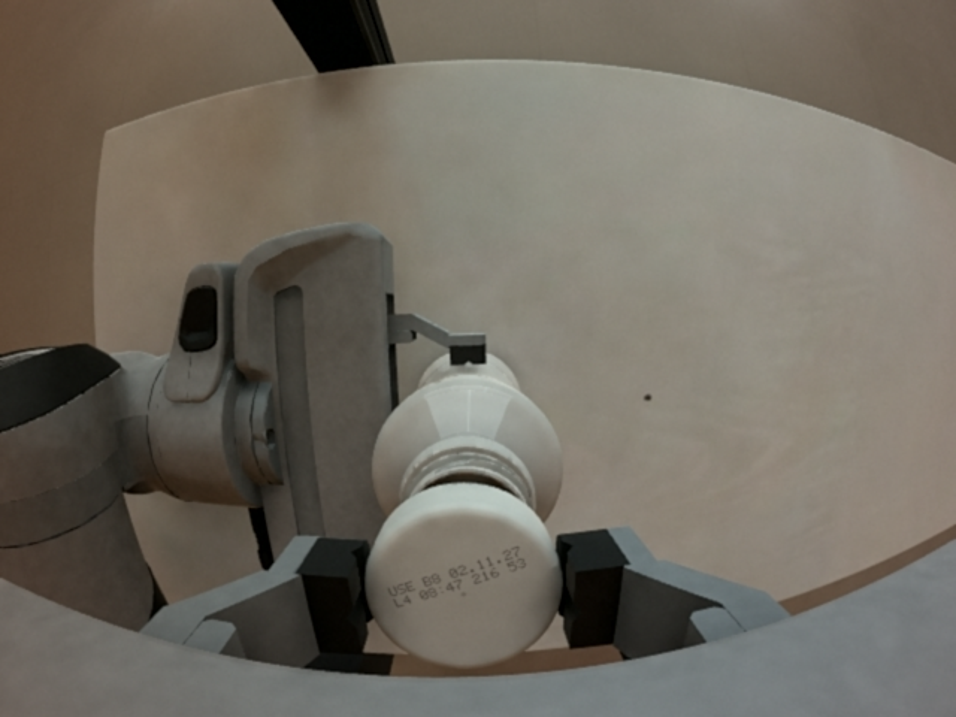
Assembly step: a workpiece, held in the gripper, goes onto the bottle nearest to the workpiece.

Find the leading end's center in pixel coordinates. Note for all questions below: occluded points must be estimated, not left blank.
(463, 567)

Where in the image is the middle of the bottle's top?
(466, 526)

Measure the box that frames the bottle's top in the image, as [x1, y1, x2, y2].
[404, 468, 530, 578]

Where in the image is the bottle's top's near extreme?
(467, 467)

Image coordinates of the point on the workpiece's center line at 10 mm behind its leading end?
(463, 589)

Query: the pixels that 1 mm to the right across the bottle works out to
3.8

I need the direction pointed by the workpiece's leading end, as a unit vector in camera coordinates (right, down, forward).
[-0.02, 0.00, 1.00]

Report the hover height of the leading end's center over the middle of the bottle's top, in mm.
23

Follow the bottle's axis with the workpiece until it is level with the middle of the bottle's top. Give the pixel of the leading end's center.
(464, 520)

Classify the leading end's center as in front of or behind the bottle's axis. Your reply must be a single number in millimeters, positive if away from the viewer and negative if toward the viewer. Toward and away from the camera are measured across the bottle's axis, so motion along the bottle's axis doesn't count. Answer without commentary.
-2

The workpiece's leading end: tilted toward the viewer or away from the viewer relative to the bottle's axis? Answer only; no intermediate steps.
Away

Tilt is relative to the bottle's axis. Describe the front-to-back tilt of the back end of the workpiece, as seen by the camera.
Leaning toward the camera

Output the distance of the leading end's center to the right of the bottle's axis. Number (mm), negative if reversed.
-1
